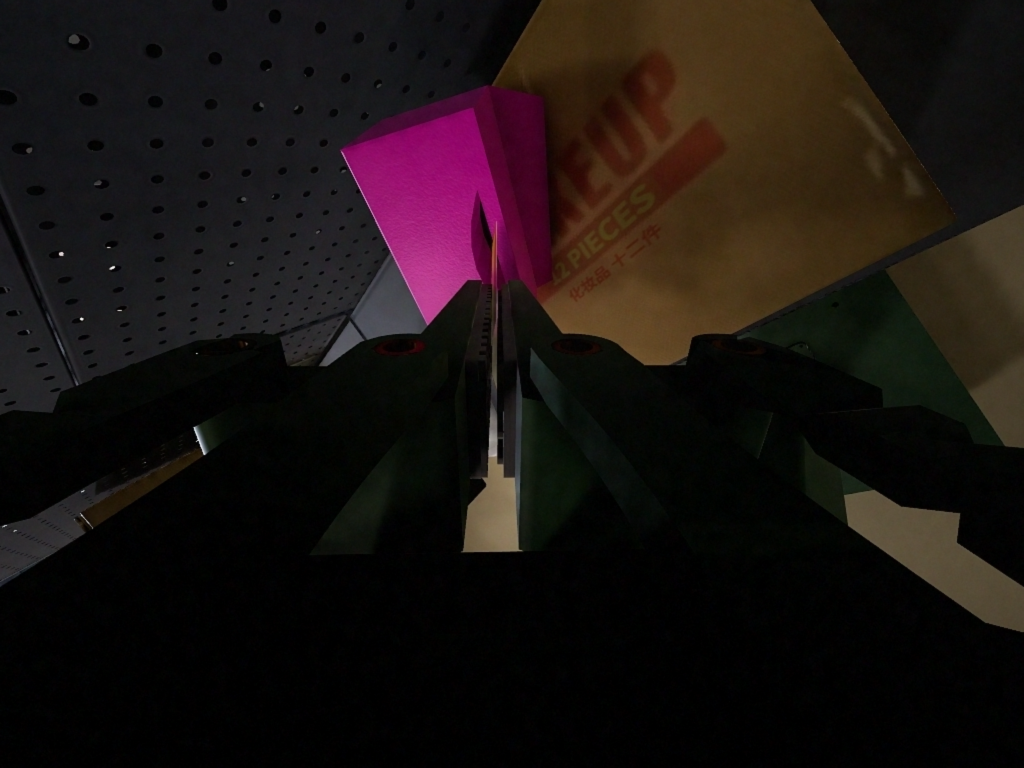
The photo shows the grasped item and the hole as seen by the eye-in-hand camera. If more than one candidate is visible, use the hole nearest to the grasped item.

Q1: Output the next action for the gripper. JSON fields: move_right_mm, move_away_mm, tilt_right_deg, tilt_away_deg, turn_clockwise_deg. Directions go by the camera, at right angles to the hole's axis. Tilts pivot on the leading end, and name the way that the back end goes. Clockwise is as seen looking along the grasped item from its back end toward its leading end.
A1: {"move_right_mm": -8.0, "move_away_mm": -4.0, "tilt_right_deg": -5, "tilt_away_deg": -5, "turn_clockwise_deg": 0}
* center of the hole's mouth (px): (487, 265)
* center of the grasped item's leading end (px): (506, 284)
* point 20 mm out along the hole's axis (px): (482, 293)
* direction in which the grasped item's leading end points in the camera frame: [-0.02, -0.76, 0.65]
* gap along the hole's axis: 4.9 mm
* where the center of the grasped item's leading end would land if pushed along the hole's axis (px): (506, 278)
